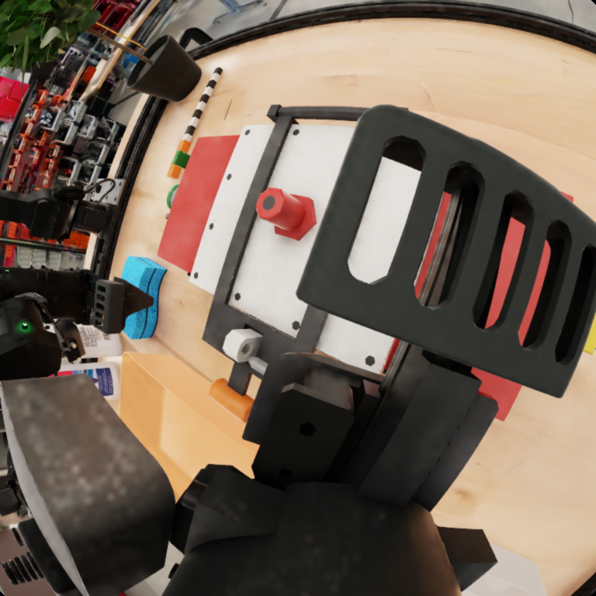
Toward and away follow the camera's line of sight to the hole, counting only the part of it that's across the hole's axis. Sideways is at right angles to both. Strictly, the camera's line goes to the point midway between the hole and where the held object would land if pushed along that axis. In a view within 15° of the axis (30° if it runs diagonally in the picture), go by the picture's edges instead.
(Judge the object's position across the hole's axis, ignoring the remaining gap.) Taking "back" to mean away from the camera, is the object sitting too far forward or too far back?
too far forward
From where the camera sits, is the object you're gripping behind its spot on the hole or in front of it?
In front
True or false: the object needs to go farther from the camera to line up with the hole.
True
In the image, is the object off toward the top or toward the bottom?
Bottom
